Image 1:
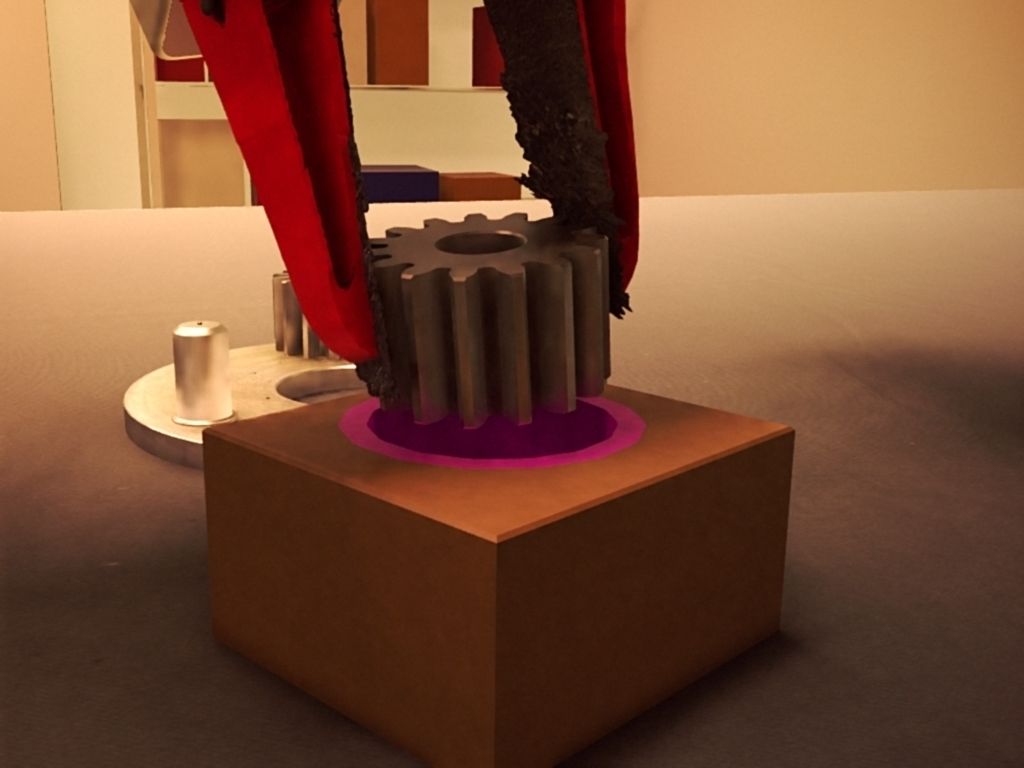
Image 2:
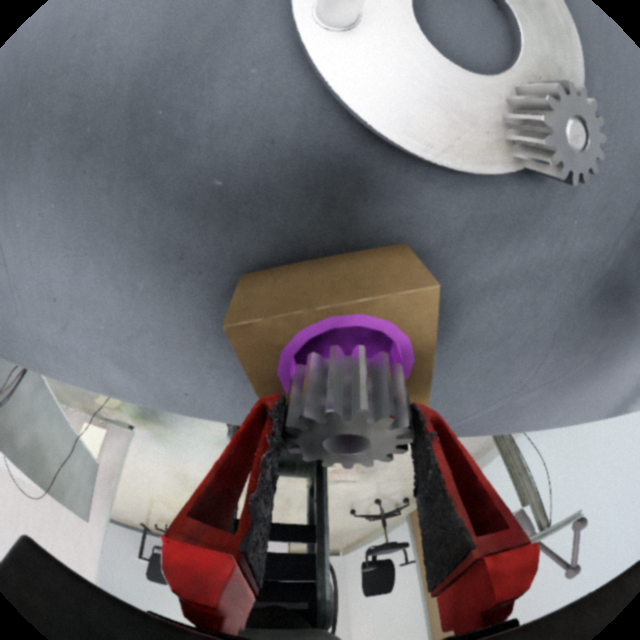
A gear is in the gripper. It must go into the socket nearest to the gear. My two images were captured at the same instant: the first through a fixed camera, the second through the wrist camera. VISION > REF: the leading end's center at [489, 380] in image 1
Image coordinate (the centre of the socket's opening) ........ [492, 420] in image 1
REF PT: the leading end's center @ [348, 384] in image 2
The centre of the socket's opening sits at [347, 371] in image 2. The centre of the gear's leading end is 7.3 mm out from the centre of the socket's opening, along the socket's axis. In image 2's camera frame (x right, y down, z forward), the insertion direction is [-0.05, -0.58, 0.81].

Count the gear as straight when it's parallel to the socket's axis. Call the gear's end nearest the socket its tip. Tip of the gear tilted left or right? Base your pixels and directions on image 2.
Right
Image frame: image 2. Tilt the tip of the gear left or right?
Left
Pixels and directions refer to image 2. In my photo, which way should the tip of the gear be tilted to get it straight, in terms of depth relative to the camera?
Away from the camera
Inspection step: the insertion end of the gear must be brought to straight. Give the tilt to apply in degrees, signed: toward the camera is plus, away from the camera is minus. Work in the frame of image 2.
-3°
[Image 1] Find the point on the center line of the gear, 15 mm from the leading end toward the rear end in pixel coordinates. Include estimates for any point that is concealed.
[484, 298]
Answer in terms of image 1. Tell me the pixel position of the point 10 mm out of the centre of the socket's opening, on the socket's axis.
[493, 365]
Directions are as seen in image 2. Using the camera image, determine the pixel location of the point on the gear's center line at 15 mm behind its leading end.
[348, 419]
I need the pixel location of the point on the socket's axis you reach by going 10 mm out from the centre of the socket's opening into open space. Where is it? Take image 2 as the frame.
[350, 391]
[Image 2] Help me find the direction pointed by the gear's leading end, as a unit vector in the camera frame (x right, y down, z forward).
[0.08, -0.63, 0.77]
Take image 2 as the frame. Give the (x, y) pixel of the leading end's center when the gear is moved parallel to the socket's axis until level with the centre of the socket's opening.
[346, 370]
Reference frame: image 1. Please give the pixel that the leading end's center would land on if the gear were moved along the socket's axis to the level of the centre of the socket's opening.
[488, 420]
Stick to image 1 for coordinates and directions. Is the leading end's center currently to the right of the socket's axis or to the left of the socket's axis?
Left
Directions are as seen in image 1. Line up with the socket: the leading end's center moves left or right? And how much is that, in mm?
0.6 mm right
